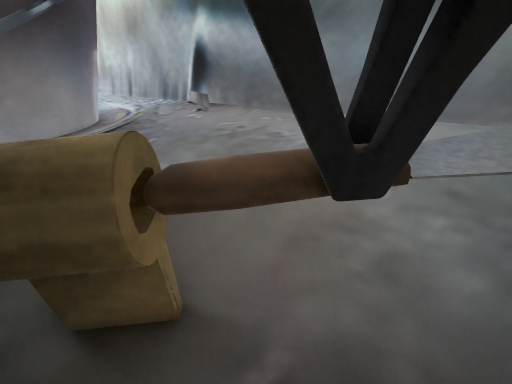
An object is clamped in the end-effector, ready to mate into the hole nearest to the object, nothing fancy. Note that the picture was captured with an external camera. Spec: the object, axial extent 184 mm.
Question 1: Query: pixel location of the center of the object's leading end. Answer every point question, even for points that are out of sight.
(152, 190)
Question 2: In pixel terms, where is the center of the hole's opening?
(146, 198)
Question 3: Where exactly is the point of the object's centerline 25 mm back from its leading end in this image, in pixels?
(226, 182)
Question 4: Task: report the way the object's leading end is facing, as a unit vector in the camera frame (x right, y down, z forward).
[-0.99, 0.11, 0.06]
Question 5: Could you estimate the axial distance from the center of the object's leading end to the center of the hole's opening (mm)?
1.6
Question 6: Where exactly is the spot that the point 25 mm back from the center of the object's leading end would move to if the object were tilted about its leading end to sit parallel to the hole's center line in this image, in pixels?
(227, 183)
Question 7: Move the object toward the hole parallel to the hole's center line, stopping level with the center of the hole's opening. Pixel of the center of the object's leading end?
(147, 191)
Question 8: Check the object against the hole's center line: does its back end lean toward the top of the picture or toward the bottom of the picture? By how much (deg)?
1° up
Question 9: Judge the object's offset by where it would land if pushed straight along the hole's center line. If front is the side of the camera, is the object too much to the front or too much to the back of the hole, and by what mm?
Too much to the back, 1.6 mm.
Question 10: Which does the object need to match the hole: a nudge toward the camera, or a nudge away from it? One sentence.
It needs a nudge toward the camera.
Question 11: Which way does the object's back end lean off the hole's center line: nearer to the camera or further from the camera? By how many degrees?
5° nearer
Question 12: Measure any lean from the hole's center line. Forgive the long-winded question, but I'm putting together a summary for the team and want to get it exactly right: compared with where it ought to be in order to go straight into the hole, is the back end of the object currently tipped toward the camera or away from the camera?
Toward
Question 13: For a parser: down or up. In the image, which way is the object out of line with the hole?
up
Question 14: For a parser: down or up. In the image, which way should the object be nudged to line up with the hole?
down
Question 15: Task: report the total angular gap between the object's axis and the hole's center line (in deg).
5
